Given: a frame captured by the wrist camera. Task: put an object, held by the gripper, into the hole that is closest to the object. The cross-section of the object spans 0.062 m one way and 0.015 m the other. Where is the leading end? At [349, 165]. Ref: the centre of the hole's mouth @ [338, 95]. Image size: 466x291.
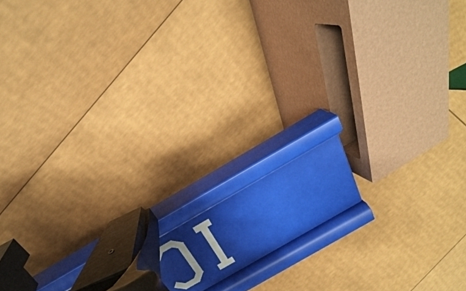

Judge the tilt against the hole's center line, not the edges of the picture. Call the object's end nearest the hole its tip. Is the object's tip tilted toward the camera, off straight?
Yes.
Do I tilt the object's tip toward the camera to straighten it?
No.
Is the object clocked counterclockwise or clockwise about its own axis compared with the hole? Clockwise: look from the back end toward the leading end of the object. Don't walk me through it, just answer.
Counterclockwise
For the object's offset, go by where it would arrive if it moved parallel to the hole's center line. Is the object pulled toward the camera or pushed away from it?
pushed
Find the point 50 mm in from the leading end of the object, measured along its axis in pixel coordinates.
[258, 218]
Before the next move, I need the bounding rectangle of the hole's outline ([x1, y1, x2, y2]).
[313, 23, 360, 159]
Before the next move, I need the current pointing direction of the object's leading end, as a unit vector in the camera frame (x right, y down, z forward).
[0.86, -0.50, -0.05]
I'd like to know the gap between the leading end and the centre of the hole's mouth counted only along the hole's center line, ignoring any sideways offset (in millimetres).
4 mm
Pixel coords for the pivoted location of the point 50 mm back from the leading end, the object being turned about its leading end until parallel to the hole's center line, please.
[262, 218]
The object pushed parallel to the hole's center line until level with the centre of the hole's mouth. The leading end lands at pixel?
[356, 161]
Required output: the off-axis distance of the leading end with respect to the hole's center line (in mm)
35 mm
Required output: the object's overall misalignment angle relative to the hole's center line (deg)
11.1 deg
